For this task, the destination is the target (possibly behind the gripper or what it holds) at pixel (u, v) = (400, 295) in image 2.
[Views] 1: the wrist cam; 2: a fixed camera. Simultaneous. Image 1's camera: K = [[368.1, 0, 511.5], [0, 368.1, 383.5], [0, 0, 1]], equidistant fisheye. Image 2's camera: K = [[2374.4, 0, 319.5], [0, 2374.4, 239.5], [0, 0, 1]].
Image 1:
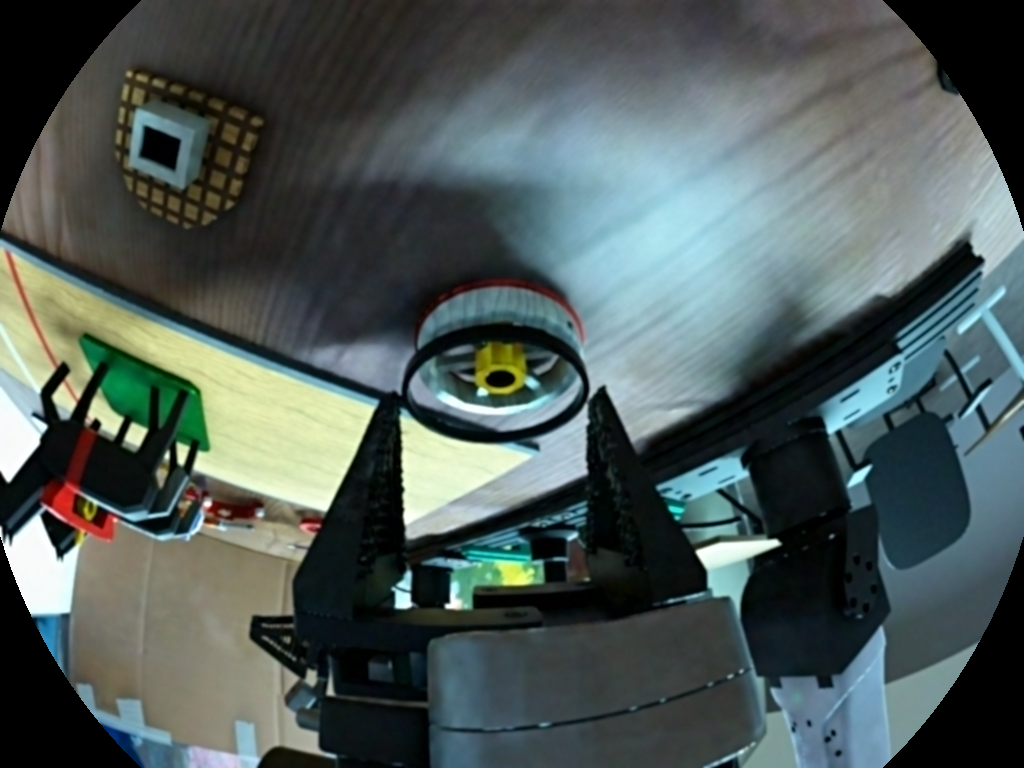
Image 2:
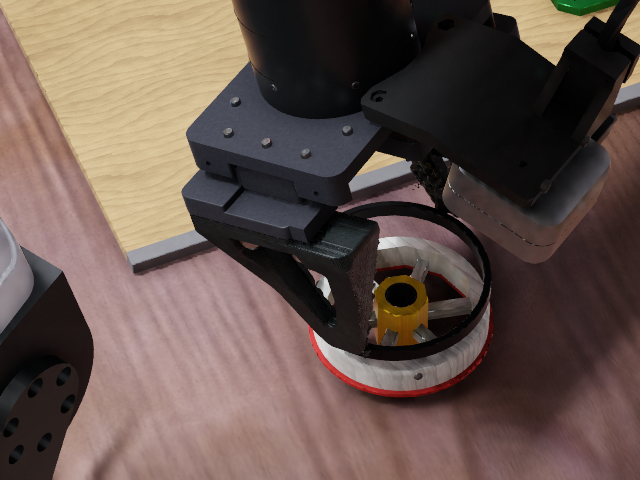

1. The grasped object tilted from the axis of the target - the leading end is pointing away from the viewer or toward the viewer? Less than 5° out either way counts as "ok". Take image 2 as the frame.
ok
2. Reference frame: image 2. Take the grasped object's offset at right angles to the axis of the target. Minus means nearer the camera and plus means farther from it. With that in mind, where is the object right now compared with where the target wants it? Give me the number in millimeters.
+4 mm
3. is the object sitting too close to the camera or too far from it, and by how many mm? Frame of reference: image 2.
too far from the camera, 4 mm
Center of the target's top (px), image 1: x=500, y=379
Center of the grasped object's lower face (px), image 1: x=495, y=389
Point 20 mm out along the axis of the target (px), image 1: x=502, y=424
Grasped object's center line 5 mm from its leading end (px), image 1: x=495, y=400
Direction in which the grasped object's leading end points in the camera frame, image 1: [-0.05, -0.81, 0.59]
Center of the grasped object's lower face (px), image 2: x=393, y=284
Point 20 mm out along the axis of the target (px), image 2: x=401, y=260
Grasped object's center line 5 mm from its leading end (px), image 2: x=393, y=275
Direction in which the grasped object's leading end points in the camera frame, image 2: [0.02, 0.65, 0.76]
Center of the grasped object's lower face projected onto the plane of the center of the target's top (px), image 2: x=393, y=286
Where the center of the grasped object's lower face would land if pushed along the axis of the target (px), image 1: x=495, y=386
